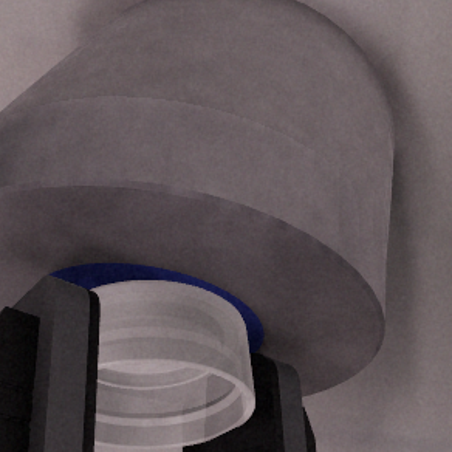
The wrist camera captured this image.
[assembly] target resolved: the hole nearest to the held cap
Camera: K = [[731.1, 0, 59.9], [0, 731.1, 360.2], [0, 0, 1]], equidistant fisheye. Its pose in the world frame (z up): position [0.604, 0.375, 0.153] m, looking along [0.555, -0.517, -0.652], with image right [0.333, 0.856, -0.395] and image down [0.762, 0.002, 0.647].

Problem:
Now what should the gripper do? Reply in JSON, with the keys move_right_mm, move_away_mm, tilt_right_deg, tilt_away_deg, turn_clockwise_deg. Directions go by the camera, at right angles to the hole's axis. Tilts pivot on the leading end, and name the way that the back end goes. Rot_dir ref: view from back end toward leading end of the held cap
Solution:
{"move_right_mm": -0.2, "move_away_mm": 7.3, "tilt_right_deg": -10, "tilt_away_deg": 7, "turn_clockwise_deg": 0}
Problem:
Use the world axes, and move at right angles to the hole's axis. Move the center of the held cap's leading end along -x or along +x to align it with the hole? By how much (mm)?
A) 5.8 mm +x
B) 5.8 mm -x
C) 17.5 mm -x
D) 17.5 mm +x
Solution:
A
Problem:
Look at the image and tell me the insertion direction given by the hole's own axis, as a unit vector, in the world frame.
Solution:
[-0.44, 0.00, -0.90]
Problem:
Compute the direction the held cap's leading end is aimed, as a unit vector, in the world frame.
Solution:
[-0.41, -0.20, -0.89]
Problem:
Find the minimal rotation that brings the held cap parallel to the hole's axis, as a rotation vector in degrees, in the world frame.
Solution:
[11, 1, -5]
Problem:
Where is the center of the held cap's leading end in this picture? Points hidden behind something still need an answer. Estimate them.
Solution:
(145, 333)
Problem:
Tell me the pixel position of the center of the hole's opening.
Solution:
(145, 323)
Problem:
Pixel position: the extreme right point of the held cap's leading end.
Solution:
(243, 337)
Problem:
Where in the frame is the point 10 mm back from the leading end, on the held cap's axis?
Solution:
(146, 392)
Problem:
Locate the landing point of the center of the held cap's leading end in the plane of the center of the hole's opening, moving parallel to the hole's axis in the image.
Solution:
(150, 305)
